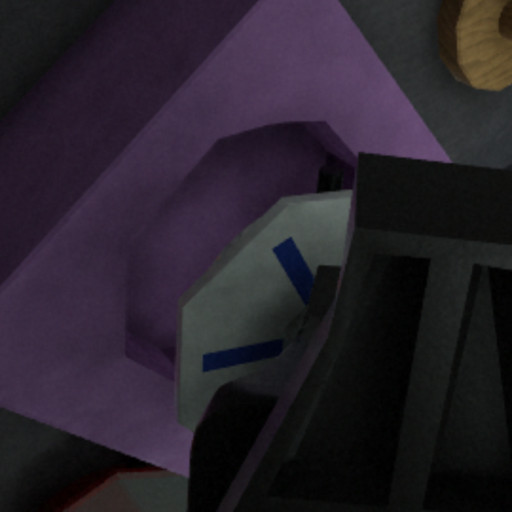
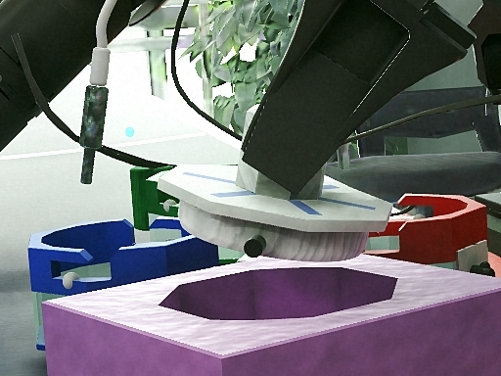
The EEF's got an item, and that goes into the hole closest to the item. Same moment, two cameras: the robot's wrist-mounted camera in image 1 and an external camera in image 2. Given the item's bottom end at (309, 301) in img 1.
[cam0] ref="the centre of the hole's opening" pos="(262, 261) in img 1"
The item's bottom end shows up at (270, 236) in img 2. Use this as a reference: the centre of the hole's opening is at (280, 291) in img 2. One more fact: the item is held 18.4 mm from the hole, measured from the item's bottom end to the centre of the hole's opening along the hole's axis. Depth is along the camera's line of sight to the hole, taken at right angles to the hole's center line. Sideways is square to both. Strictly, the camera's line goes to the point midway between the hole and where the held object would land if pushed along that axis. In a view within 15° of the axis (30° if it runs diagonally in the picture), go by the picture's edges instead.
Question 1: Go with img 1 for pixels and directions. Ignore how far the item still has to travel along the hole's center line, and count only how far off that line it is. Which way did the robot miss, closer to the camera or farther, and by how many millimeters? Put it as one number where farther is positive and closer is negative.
+3.8 mm

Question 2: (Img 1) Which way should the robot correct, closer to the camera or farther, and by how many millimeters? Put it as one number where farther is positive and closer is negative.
-3.8 mm

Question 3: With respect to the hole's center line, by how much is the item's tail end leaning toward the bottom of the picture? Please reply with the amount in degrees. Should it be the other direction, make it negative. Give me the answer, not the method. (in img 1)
9

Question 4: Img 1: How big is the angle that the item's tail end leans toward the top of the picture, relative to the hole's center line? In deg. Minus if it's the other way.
-9

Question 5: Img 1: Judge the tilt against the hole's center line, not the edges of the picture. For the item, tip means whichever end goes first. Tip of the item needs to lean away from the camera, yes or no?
No

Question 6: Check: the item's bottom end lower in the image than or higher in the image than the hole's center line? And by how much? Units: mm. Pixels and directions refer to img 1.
0.3 mm lower

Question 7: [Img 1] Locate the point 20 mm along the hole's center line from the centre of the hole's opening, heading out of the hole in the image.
(306, 297)

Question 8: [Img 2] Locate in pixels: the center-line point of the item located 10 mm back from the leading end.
(275, 208)

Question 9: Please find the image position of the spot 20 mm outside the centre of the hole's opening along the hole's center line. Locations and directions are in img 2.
(276, 233)

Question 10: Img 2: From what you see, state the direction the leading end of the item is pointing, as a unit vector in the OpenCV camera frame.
[-0.16, 0.97, 0.18]

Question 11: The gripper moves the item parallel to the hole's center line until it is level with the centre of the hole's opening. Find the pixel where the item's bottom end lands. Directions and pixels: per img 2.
(274, 289)

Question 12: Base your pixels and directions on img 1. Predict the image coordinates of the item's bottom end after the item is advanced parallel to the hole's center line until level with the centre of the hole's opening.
(269, 268)
